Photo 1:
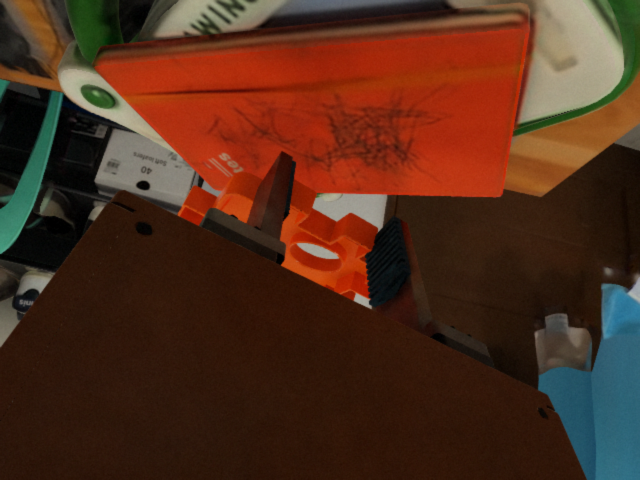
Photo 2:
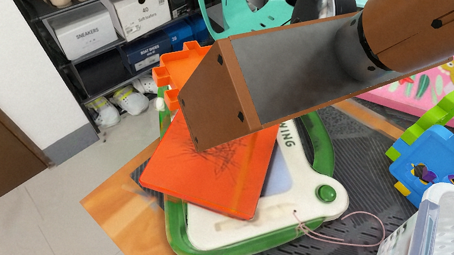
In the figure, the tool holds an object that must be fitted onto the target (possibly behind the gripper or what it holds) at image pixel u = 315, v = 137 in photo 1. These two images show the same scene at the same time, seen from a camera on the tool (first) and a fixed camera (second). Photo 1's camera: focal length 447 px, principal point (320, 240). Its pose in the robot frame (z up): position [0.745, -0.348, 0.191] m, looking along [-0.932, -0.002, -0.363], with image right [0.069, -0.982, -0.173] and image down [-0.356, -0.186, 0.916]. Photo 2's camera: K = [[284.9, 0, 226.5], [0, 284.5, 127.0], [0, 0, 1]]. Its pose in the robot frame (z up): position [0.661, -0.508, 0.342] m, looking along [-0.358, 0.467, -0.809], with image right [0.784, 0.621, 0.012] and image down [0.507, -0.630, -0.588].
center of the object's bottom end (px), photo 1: (288, 240)
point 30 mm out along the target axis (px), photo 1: (305, 182)
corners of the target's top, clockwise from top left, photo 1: (87, 63), (532, 23), (500, 198), (212, 191)
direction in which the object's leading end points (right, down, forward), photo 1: [0.28, -0.84, 0.47]
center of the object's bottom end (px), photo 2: (208, 83)
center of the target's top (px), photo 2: (224, 125)
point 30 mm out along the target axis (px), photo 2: (224, 110)
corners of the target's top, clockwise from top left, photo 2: (205, 62), (291, 82), (253, 218), (138, 180)
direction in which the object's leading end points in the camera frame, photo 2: [-0.18, 0.60, 0.78]
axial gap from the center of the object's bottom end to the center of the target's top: 0.0551 m
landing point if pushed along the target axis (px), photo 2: (210, 112)
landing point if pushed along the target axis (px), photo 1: (305, 161)
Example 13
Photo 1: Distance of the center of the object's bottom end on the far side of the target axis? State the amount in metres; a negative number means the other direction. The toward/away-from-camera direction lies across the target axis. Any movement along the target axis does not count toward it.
0.0288
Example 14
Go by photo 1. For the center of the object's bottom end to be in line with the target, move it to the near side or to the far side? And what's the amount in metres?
near side, 0.0288 m
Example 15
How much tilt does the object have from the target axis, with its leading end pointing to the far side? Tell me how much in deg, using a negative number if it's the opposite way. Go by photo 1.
6
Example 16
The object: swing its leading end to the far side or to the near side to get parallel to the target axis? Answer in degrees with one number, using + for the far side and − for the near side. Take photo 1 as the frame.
-6
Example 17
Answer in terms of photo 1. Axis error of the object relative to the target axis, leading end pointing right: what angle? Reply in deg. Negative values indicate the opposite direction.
8
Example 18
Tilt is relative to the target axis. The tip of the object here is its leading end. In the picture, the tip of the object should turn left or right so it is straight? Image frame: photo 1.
left
